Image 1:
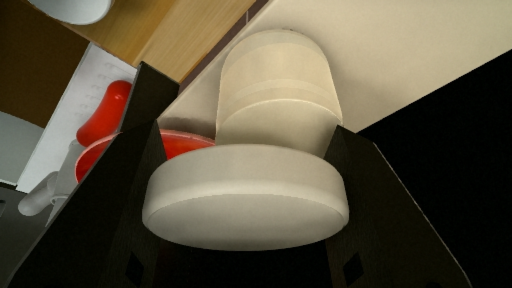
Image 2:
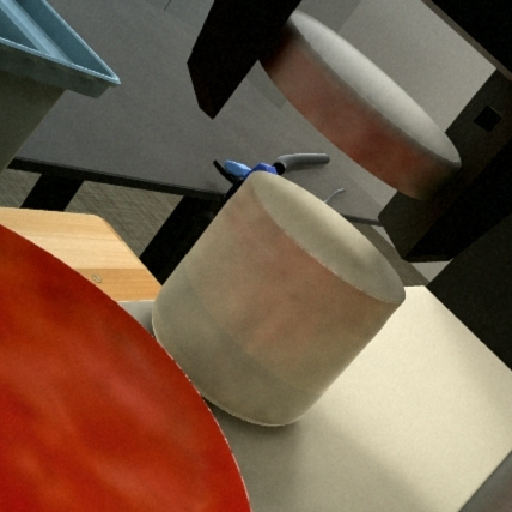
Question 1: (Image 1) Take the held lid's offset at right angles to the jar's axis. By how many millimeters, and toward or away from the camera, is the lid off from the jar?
7.3 mm toward the camera.

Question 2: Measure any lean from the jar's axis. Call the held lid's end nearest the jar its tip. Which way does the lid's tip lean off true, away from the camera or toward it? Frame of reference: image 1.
Toward

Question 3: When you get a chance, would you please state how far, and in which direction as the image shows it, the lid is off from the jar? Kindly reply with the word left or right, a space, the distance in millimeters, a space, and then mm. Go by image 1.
left 9.3 mm

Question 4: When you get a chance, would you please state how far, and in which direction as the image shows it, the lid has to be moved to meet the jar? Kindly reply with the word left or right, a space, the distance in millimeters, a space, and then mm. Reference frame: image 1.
right 9.3 mm

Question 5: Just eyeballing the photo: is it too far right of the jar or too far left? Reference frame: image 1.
It's too far left.
